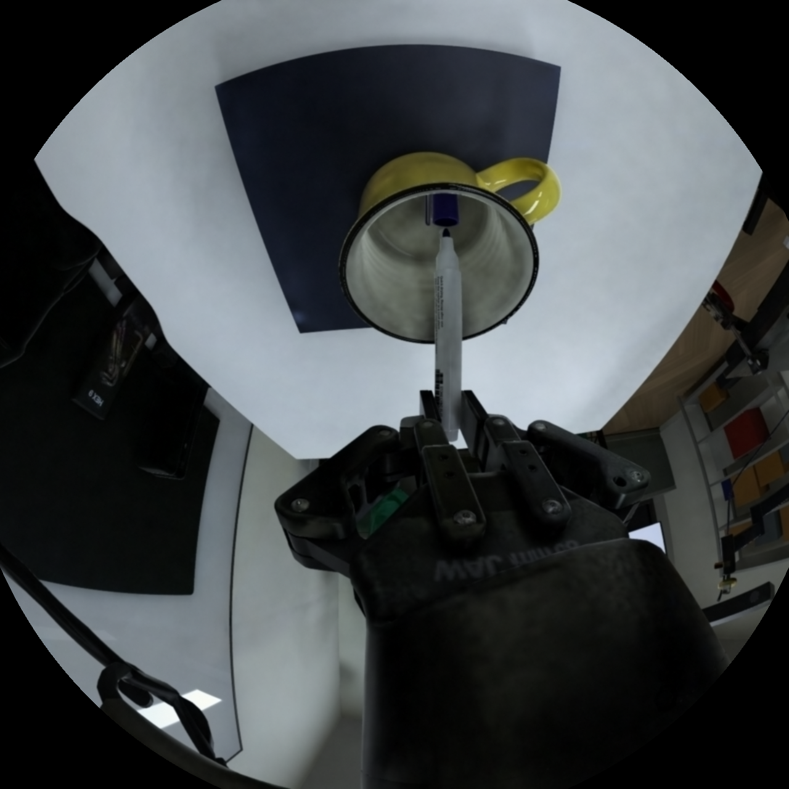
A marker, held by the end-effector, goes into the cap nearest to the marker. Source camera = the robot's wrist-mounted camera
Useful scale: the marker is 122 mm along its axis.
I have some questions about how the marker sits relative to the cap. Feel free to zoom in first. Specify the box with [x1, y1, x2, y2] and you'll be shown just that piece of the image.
[410, 200, 510, 300]
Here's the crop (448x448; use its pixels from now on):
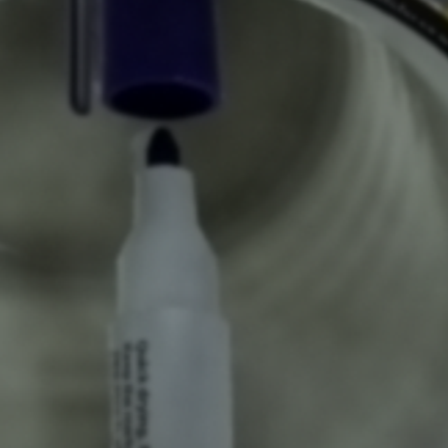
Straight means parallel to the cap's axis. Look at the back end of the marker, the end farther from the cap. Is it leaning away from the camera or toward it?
Toward it
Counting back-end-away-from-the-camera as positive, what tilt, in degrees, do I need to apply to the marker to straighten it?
5 degrees
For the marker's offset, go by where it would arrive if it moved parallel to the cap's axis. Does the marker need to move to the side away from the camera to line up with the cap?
No
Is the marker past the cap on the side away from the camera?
Yes
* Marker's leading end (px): x=161, y=126
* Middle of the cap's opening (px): x=161, y=101
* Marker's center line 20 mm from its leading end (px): x=167, y=264
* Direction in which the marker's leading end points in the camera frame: [0.01, -1.00, -0.10]
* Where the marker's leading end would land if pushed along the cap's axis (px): x=160, y=106
